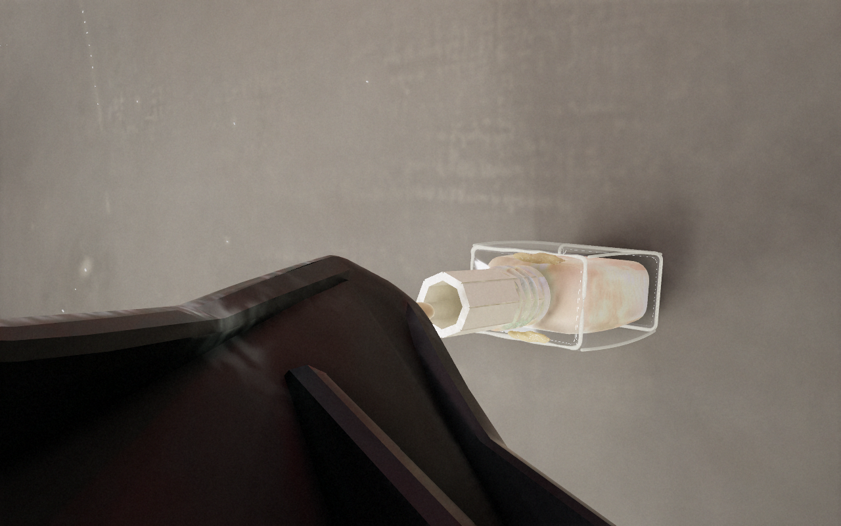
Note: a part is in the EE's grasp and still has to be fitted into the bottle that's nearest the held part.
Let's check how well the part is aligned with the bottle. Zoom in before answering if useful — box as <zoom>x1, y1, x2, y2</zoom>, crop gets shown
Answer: <zoom>390, 270, 490, 370</zoom>
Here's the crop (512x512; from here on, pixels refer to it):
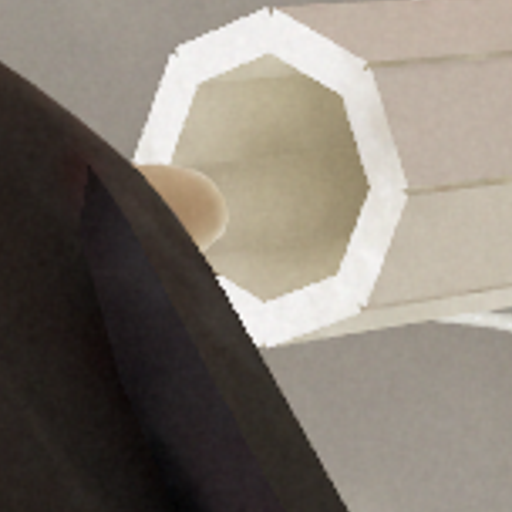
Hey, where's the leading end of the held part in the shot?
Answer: (183, 195)
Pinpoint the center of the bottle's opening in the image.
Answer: (267, 177)
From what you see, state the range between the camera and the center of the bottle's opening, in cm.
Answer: 14.0 cm
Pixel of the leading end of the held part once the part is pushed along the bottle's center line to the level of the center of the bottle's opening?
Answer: (281, 183)
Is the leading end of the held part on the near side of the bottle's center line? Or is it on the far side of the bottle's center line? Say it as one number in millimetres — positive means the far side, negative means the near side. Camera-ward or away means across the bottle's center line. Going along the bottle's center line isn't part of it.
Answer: -0.5
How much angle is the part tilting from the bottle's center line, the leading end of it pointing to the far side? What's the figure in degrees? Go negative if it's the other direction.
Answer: +19
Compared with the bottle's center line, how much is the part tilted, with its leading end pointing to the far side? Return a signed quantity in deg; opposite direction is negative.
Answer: +19
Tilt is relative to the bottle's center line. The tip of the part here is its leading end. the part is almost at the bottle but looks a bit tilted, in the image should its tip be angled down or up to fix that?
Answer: its tip should be angled down.
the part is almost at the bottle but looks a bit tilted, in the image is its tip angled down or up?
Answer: its tip is angled up.
